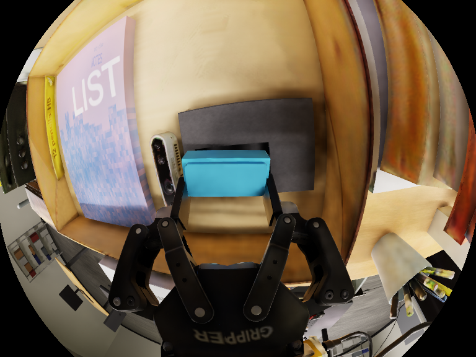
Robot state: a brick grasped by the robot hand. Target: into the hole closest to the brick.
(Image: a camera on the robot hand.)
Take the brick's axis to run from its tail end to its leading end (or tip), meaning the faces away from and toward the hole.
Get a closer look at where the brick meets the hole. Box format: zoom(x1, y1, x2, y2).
zoom(140, 70, 310, 240)
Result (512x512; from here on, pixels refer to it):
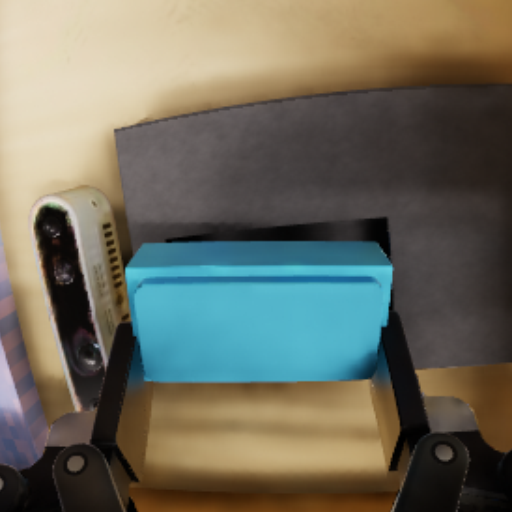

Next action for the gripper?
Swing the brick's tail end 11 degrees left and 7 degrees up in the image, pivoting on its leading end. Roll it 8 degrees counterclockwise, as seen from its tail end. Shift the brick 3.0 mm right. Then push it straight in.
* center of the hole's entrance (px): (278, 286)
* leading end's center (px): (260, 295)
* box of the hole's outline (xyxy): [164, 217, 395, 348]
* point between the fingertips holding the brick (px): (259, 326)
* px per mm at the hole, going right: 3.2
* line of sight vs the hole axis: 18 degrees
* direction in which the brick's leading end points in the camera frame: [-0.05, -0.45, 0.89]
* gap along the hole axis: 13.5 mm
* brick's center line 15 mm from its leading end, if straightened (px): (247, 312)
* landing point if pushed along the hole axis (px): (269, 283)
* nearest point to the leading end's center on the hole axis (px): (270, 298)
